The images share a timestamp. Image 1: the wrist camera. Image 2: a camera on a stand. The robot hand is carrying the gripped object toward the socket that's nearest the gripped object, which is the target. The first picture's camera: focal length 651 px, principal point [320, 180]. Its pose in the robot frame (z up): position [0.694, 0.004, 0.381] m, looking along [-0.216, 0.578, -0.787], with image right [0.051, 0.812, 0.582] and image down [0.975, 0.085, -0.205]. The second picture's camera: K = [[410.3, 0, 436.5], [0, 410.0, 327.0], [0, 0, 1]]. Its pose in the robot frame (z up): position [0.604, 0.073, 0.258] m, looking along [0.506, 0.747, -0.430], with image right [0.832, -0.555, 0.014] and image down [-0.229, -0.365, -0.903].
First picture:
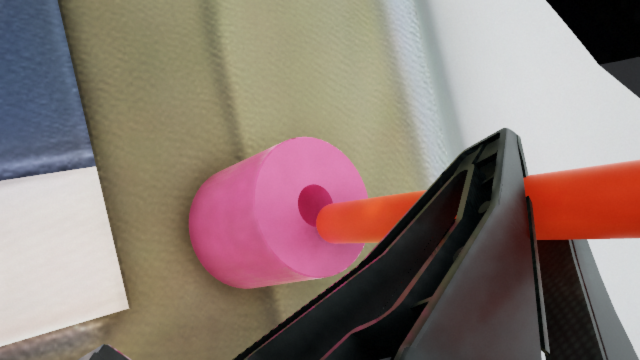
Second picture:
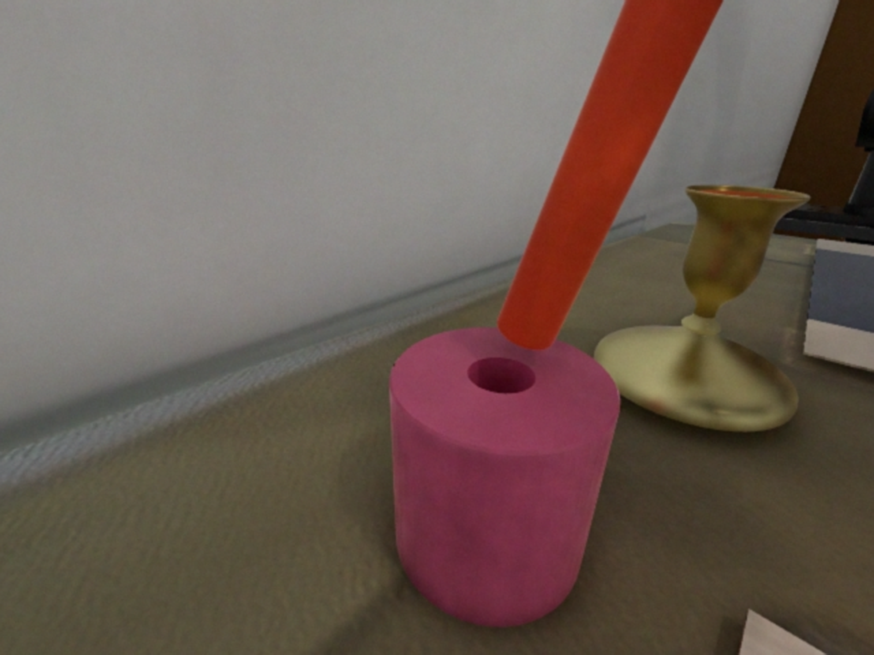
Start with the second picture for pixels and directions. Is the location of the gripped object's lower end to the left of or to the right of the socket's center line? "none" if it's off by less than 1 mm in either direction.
Right
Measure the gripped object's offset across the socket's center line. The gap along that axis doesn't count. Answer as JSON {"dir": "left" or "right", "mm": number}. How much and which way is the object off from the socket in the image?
{"dir": "right", "mm": 3.7}
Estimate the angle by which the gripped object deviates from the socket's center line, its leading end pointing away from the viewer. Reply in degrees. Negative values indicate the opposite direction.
4
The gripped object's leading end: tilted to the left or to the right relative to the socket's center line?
Left
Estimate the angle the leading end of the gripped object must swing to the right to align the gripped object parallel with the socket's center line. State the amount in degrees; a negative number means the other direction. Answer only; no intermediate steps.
15
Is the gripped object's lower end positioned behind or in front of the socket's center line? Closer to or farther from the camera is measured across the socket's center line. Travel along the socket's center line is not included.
Behind
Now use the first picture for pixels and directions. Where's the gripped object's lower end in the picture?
[333, 223]
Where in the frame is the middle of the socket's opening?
[316, 205]
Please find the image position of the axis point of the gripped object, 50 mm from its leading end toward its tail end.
[415, 216]
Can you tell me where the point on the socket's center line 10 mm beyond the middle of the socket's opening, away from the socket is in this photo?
[334, 200]
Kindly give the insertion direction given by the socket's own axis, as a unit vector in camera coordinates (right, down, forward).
[-0.58, 0.20, 0.79]
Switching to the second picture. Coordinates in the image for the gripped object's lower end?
[523, 334]
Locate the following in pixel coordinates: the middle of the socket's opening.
[501, 374]
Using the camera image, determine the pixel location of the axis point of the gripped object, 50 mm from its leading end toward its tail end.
[644, 61]
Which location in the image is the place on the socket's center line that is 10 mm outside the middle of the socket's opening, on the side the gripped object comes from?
[505, 331]
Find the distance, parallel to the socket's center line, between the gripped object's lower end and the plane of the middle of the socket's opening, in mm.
6.9 mm
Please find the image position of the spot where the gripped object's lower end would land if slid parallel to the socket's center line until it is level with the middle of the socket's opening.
[520, 362]
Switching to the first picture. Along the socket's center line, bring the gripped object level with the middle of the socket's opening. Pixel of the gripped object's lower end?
[320, 226]
